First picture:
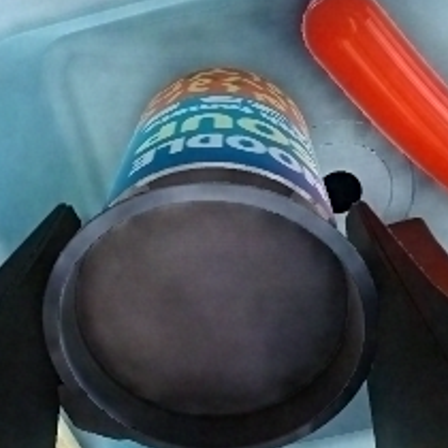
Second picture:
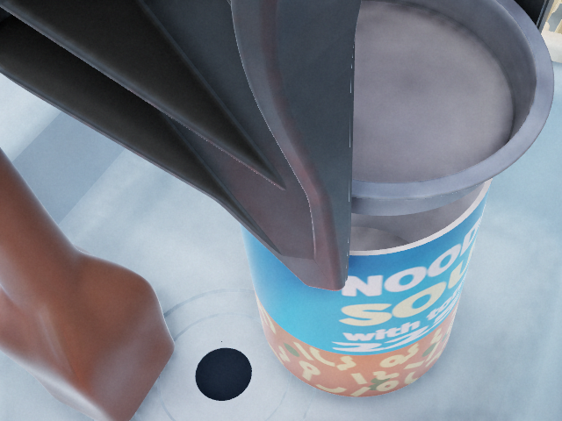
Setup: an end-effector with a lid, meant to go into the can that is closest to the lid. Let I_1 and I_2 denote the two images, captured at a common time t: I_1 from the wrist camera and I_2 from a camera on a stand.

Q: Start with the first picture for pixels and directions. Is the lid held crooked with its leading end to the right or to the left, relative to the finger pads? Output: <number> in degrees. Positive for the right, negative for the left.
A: 0

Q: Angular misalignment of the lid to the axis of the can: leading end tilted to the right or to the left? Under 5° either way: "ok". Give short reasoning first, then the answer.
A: Leading end at (211, 311)
10 mm back along its center line: (210, 338)
If it were straight, that would be at (210, 342)
The difference has a component of 0.1 px to the right
At about 5.15 px/mm, that's 0.1 / 5.15 = 0.0 mm
Its back end leans asin(0.0 / 10) = 0° that way
Answer: ok

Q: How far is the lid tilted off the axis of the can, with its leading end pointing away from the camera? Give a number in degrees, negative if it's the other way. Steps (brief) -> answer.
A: If it were straight, the lid would be seen about 38° from end-on
It's seen about 32° from end-on
Its back end leans 38 - 32 = 6° nearer to the camera, so its leading end points further from the camera
Answer: 6

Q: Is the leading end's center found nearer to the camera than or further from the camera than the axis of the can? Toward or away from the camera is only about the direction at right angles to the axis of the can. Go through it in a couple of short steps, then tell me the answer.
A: The first picture: leading end at (211, 311), can at (216, 280)
The second picture: leading end at (373, 97), can at (358, 143)
Let g be the gap along the axis, d the offset away from the first picture's camera, and s the offset to the right in the first picture
s ≈ -0.7 mm
In the first picture it looks 6.6 mm out along the axis: 0.58 g + 0.82 d = 6.6
In the second picture it looks 3.0 mm across the axis (right is positive): -0.77 d - 0.64 s = 3.0
Solving: g = 16.1 mm, d = -3.3 mm
Answer: nearer

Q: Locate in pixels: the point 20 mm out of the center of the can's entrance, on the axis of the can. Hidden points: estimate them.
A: (214, 335)

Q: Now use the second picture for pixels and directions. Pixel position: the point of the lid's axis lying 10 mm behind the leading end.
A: (378, 62)

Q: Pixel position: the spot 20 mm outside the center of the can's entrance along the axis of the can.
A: (359, 77)

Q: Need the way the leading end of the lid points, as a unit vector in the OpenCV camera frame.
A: [0.01, 0.53, 0.85]

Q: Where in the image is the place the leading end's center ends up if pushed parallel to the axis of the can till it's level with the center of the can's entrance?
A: (370, 148)

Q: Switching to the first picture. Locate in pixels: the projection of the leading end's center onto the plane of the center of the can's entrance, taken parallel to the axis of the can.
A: (213, 269)
